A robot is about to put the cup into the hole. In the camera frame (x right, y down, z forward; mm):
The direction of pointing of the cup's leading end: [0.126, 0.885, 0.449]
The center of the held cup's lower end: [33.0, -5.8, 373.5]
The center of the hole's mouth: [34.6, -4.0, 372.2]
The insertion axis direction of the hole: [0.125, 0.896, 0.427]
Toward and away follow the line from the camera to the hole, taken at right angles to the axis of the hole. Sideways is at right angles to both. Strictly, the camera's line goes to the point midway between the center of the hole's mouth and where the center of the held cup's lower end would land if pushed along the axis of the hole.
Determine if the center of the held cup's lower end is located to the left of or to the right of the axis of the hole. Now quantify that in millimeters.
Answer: Left, 1.6 mm

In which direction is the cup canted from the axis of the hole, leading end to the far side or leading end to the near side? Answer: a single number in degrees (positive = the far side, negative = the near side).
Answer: 1.4

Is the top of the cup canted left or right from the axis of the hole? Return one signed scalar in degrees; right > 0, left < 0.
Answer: 0.0

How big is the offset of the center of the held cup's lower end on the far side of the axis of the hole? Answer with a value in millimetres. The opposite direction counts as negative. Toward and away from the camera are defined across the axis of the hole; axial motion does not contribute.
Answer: 1.8
